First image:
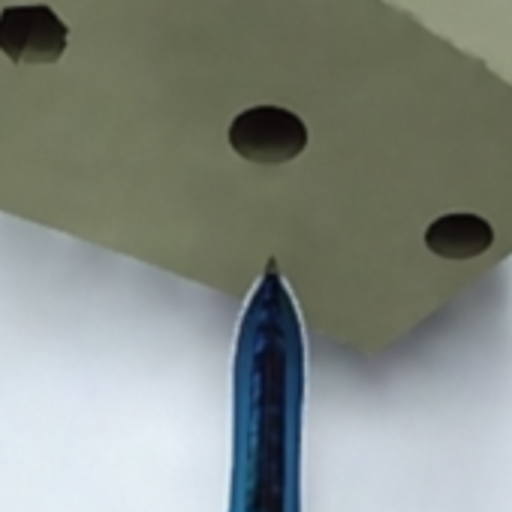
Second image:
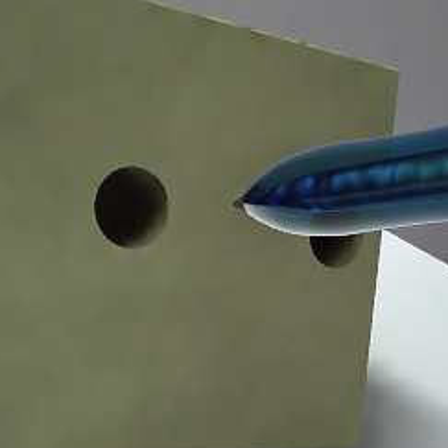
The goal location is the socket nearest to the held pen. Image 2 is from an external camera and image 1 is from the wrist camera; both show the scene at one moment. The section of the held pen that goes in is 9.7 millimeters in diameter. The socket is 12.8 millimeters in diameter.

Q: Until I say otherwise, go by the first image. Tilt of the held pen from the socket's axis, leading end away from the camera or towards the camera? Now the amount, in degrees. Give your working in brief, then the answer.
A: Leading end at (272, 256)
30 mm back along its center line: (267, 427)
If it were straight, that would be at (264, 436)
The difference has a component of 8.7 px towards the camera
At about 4.11 px/mm, that's 8.7 / 4.11 = 2.1 mm
Its tail end leans asin(2.1 / 30) = 4° that way, so its leading end points away from the camera
Answer: away, 4 degrees

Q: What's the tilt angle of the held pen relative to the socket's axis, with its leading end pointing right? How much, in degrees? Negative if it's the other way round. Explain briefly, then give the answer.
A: Leading end at (272, 256)
30 mm back along its center line: (267, 427)
If it were straight, that would be at (264, 436)
The difference has a component of 2.5 px right
At about 8.14 px/mm, that's 2.5 / 8.14 = 0.3 mm
Its tail end leans asin(0.3 / 30) = 1° that way, so its leading end points left
Answer: -1
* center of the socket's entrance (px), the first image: (267, 136)
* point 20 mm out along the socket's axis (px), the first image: (263, 220)
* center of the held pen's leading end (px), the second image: (234, 204)
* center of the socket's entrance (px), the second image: (132, 207)
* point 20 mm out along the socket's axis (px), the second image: (195, 208)
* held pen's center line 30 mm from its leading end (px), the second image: (395, 181)
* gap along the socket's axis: 27.3 mm
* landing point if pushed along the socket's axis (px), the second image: (141, 204)
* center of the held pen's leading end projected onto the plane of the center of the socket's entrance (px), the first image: (277, 137)
